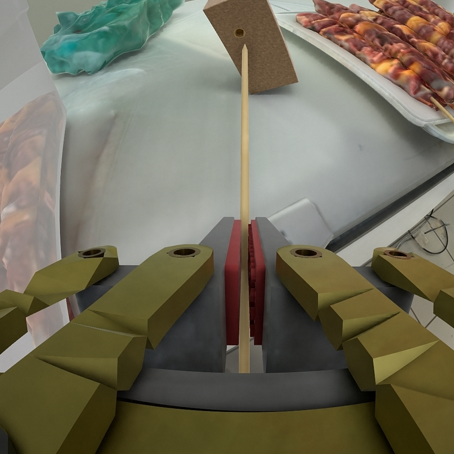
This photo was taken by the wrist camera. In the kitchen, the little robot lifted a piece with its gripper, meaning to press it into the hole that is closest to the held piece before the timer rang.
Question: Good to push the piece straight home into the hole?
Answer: No. Swing the piece's tail end 4 degrees toward the camera, pivoting on its leading end. Move the piece 4.8 mm left and 8.8 mm toward the camera. Then push it straight in.
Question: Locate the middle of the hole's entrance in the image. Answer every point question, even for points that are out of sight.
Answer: (239,33)
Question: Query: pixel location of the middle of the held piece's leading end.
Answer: (244,44)
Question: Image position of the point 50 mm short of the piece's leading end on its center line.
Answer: (244,73)
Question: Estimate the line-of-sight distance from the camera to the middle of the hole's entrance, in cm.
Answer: 24.7 cm
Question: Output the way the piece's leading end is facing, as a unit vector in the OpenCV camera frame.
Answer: [0.00, -0.97, 0.26]
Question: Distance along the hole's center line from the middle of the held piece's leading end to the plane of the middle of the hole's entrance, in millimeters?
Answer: Can't tell exactly from this far: probably 0 to 26 mm. A closer look would settle it.
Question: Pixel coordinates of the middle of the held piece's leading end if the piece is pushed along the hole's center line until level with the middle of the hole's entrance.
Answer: (244,41)
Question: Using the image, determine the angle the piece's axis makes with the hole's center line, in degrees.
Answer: 4 degrees
